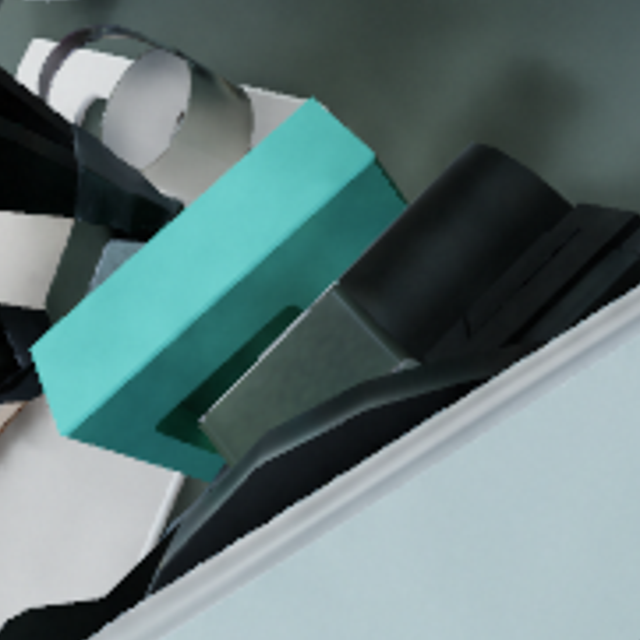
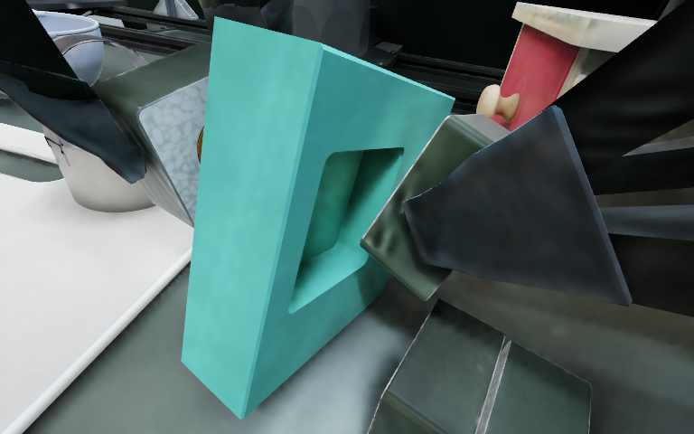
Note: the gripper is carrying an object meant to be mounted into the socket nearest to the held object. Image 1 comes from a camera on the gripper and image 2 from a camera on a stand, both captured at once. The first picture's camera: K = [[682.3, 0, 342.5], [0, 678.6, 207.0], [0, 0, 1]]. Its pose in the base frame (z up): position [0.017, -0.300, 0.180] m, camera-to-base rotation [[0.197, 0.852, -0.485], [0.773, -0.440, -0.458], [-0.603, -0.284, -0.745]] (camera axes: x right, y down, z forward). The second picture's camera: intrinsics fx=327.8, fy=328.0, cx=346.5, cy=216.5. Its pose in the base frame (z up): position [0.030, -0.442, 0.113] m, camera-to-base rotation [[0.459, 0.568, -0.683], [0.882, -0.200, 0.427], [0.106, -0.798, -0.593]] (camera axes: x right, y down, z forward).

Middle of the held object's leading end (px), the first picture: (297, 357)
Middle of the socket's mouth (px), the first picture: (268, 392)
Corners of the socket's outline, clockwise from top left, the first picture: (149, 429), (291, 301), (365, 361), (250, 467)
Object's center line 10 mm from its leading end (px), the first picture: (328, 392)
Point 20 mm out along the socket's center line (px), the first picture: (312, 460)
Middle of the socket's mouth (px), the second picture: (352, 223)
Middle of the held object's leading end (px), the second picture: (418, 174)
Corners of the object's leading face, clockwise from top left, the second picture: (439, 111), (475, 111), (407, 210), (354, 247)
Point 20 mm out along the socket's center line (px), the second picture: (421, 259)
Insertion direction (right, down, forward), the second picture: [-0.81, -0.41, 0.41]
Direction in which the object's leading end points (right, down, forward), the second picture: [-0.75, -0.61, 0.26]
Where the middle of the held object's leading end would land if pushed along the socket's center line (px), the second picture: (391, 163)
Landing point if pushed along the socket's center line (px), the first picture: (278, 330)

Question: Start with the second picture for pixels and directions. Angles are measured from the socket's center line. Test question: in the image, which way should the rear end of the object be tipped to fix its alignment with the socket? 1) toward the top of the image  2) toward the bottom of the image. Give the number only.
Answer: 1

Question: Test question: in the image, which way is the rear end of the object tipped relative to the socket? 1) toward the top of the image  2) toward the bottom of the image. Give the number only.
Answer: 2

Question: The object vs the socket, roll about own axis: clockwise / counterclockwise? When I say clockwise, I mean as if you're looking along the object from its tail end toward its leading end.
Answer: Counterclockwise

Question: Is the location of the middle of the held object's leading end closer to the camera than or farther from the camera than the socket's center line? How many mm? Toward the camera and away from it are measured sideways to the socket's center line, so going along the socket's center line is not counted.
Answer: Farther, 7.7 mm

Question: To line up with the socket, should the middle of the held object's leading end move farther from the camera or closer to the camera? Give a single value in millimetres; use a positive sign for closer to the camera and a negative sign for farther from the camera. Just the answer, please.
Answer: 7.7

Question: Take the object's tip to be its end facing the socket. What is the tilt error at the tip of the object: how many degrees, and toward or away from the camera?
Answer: 7° toward the camera

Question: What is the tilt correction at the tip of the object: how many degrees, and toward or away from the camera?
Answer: 7° away from the camera
